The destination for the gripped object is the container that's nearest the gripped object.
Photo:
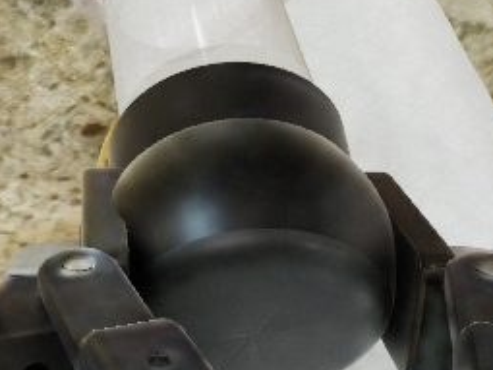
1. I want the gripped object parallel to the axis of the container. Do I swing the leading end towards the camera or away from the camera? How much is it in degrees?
towards, 4 degrees
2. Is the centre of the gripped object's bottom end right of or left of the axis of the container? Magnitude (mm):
left, 0.4 mm
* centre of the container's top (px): (218, 118)
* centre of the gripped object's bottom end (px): (225, 152)
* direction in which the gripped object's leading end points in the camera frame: [0.01, -0.65, 0.76]
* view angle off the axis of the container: 47 degrees
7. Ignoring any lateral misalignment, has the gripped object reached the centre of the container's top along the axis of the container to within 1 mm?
no
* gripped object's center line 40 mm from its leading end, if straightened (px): (268, 324)
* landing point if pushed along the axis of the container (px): (216, 118)
